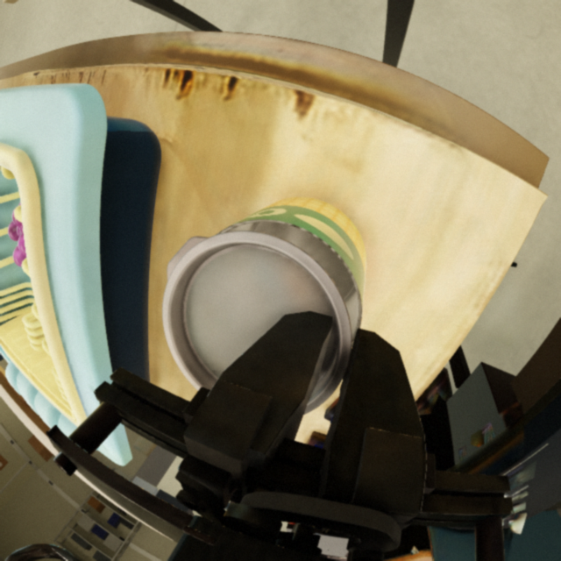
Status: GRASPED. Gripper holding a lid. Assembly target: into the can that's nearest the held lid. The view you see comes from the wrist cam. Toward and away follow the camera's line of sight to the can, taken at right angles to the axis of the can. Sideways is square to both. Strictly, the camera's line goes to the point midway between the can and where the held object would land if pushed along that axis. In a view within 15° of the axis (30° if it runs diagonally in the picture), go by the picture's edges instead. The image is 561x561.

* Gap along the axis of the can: 12 mm
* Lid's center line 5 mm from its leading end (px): [249, 334]
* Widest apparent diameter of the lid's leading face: 166 px
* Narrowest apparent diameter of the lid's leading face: 145 px

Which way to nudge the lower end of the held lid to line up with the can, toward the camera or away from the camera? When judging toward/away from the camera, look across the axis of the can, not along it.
Toward

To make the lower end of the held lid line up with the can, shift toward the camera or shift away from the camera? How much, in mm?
2 mm toward
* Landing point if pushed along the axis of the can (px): [267, 310]
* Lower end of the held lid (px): [255, 328]
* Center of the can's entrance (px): [271, 307]
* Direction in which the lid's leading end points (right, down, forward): [0.29, -0.23, 0.93]

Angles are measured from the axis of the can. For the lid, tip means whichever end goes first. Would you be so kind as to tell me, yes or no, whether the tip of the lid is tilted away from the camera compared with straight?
Yes

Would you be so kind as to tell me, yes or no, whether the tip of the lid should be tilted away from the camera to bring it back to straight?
No
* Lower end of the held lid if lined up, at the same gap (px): [259, 324]
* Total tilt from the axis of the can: 11 degrees
